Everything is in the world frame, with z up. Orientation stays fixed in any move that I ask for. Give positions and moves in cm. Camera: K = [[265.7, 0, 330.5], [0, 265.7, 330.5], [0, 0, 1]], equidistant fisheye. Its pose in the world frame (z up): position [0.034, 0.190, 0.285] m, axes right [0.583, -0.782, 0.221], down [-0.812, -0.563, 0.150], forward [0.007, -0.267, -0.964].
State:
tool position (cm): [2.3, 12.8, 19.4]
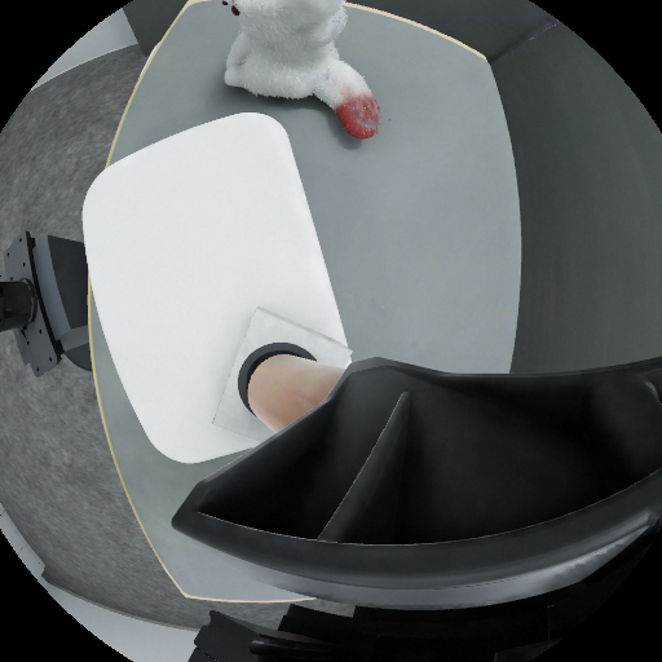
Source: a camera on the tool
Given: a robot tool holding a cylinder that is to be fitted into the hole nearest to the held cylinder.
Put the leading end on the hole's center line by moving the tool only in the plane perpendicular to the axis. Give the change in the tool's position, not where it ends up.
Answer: [-0.1, 0.0, 0.0]
